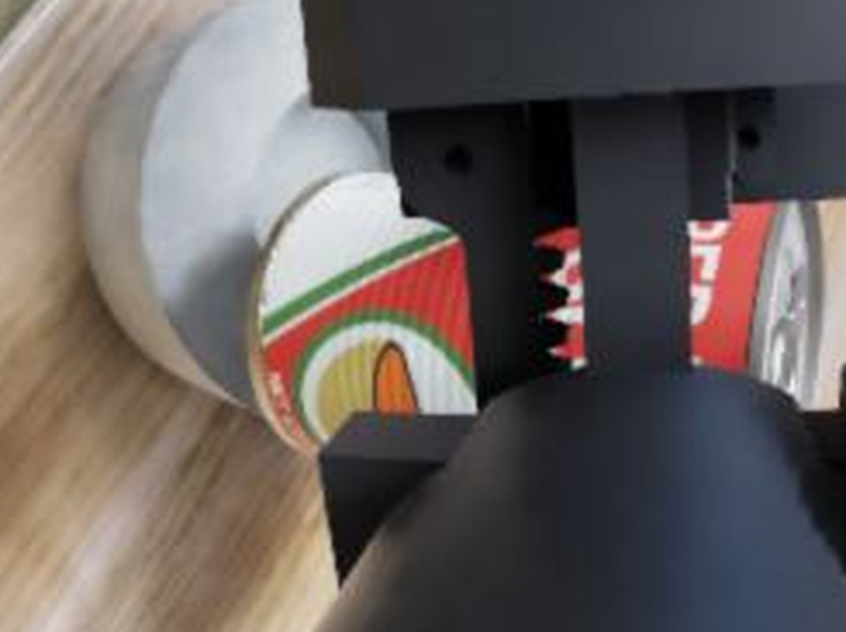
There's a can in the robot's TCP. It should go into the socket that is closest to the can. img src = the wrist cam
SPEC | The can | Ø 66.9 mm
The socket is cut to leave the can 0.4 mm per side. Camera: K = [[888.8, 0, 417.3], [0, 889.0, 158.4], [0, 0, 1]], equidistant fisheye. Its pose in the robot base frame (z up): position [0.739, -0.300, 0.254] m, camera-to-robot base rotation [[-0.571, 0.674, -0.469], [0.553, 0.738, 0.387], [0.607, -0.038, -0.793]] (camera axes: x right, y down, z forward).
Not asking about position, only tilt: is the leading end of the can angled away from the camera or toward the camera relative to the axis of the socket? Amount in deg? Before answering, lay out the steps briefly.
If it were straight, the can would be seen about 34° from end-on
It's seen about 52° from end-on
Its back end leans 52 - 34 = 18° away from the camera, so its leading end points toward the camera
Answer: toward, 18 degrees
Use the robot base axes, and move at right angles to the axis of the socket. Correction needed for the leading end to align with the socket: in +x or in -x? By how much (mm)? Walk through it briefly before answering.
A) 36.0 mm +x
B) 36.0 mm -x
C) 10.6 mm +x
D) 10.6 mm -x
Move down in the image ≈ -29.0 mm, along [0.77, 0.64, 0.00]
Move away from the camera ≈ 21.4 mm, along [-0.64, 0.77, 0.00]
x: -29.0 × 0.77 + 21.4 × -0.64 = -36.0 mm
Answer: B
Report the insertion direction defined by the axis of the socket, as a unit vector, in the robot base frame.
[0.00, 0.00, -1.00]
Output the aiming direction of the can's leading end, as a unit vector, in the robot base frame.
[0.21, -0.25, -0.95]
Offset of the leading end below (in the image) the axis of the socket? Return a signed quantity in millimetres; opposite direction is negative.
29.0
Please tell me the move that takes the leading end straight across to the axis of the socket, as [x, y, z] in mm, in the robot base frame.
[-35.9, -2.2, 0.0]
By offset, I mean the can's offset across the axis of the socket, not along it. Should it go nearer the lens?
No
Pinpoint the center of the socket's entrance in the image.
(364, 200)
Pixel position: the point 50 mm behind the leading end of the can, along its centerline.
(543, 340)
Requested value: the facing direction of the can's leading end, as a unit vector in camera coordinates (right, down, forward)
[-0.83, -0.01, 0.56]
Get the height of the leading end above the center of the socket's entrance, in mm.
29.0 mm
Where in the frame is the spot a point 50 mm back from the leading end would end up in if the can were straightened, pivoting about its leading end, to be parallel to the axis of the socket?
(493, 342)
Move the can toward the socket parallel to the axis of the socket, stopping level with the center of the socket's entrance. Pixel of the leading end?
(286, 303)
